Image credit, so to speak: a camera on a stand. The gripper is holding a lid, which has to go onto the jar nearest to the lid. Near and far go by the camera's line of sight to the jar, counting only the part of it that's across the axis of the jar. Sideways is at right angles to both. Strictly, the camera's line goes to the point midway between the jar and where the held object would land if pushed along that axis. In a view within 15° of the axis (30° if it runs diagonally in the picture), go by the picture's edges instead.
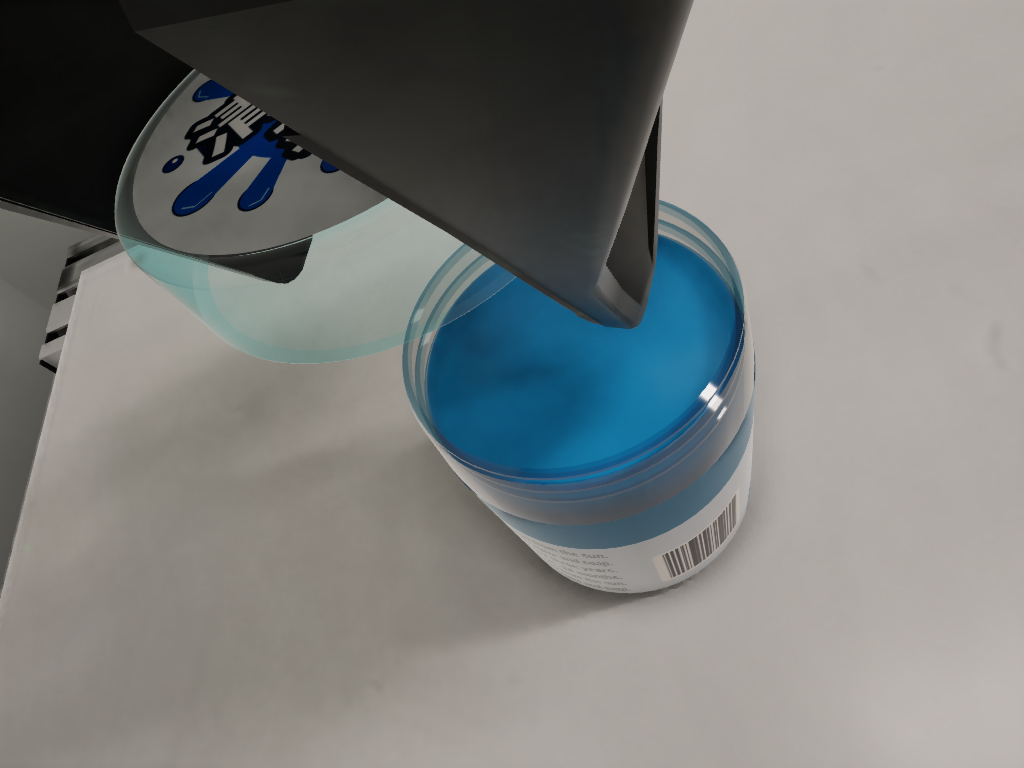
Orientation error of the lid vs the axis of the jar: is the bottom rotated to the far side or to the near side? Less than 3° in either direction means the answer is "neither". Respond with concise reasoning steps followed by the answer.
Bottom at [386, 177]
10 mm back along its center line: [350, 119]
If it were straight, that would be at [351, 119]
The difference has a component of 0.4 px to the far side
At about 3.82 px/mm, that's 0.4 / 3.82 = 0.1 mm
Its back end leans asin(0.1 / 10) = 1° that way, so its bottom points to the near side
Answer: neither

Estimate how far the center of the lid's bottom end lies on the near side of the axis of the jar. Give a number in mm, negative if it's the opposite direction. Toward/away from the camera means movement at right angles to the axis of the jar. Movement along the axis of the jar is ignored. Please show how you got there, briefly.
Bottom at [386, 177], jar at [559, 315]
Gap along the axis ≈ 34.1 mm
Pushed straight on, it lands at [470, 316]
Its miss has a component of 40.1 px to the far side
Scale that way ≈ 4.02 px/mm
Offset = 40.1 / 4.02 = 10.0 mm
Answer: -10.0

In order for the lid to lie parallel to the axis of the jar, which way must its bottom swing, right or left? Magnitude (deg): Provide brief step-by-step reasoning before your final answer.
Bottom at [386, 177]
10 mm back along its center line: [350, 119]
If it were straight, that would be at [351, 119]
The difference has a component of 0.5 px left
At about 7.42 px/mm, that's 0.5 / 7.42 = 0.1 mm
Its back end leans asin(0.1 / 10) = 1° that way, so its bottom points right
Answer: 1° left

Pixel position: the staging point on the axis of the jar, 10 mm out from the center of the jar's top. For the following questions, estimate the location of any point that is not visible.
[544, 279]

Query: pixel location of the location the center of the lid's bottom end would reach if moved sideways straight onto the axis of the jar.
[496, 165]

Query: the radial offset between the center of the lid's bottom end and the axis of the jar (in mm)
17.7
